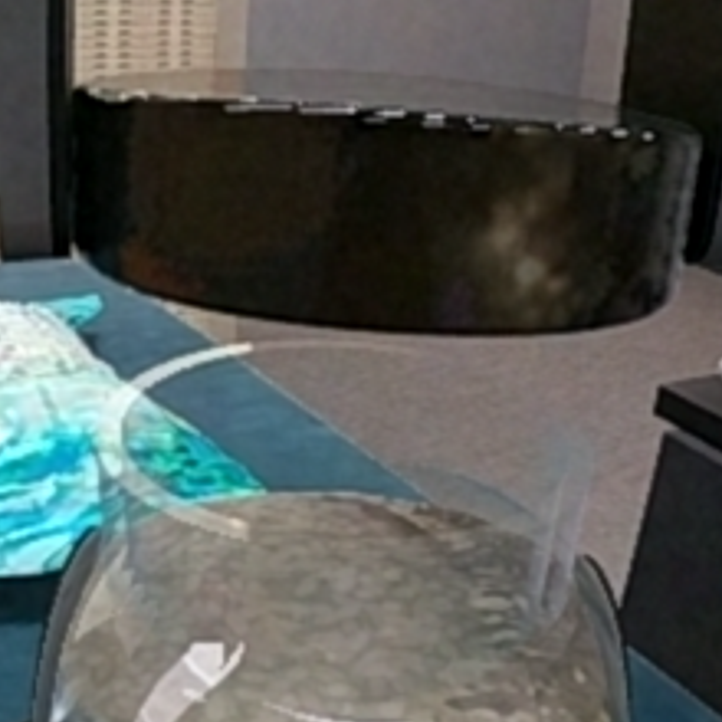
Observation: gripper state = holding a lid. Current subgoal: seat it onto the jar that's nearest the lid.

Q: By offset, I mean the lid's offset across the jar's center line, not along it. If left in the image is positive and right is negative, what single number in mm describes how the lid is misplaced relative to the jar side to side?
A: -2 mm
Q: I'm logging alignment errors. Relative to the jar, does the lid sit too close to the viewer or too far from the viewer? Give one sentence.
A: It sits too close to the viewer.
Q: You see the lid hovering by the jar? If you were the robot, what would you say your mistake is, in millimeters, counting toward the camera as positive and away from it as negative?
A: +2 mm
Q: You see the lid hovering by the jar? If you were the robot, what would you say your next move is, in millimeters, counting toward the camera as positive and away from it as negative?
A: -2 mm
